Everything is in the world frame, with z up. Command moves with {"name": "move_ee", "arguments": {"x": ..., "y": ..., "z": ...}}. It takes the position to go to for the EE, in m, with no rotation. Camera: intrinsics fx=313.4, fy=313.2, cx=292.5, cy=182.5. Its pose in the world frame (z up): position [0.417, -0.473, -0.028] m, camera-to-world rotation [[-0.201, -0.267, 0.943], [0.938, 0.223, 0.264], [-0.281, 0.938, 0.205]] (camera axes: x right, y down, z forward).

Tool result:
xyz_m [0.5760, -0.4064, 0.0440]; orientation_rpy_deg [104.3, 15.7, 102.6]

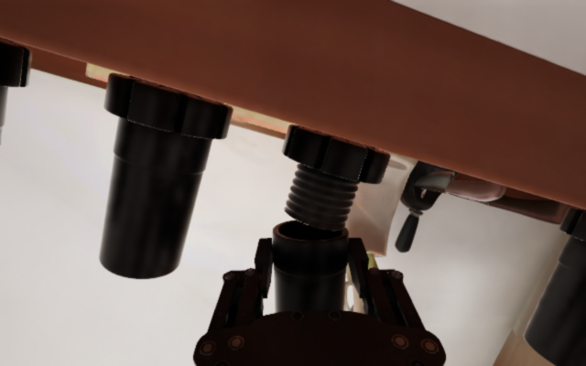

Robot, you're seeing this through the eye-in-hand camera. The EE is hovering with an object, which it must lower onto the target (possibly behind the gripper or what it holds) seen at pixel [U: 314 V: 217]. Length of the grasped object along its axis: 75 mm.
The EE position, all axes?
[0.5760, -0.4064, 0.0440]
